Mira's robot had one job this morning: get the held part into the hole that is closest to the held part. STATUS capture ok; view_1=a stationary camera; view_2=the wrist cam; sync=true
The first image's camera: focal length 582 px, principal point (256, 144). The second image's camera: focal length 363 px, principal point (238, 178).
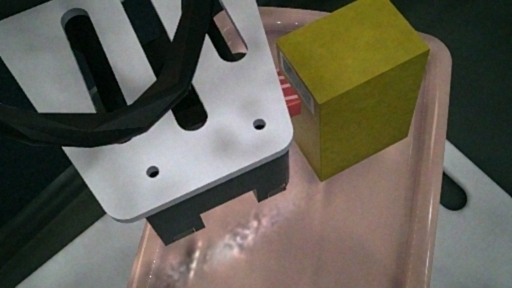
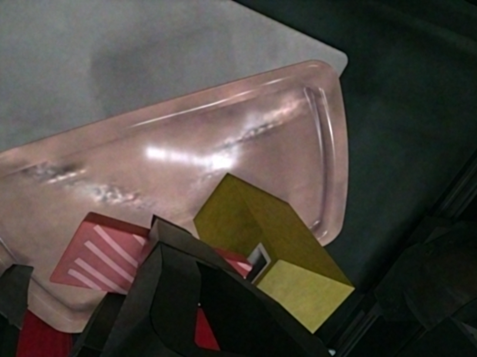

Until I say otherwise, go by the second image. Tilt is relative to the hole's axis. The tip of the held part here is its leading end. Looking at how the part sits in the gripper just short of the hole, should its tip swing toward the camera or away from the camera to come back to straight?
Its tip should swing 8° toward the camera.
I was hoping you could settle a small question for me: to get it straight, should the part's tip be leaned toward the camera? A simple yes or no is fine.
Yes
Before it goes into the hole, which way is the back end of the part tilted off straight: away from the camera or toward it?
The back end is tilted 8° toward the camera.
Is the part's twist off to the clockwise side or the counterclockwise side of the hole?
counterclockwise
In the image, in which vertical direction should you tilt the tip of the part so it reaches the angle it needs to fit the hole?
Down
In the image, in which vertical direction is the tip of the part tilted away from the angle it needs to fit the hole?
Up
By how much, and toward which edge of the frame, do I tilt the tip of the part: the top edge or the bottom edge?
3° toward the bottom edge
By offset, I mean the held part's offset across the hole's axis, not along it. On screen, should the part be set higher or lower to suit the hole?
higher
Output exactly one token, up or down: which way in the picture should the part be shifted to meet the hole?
up
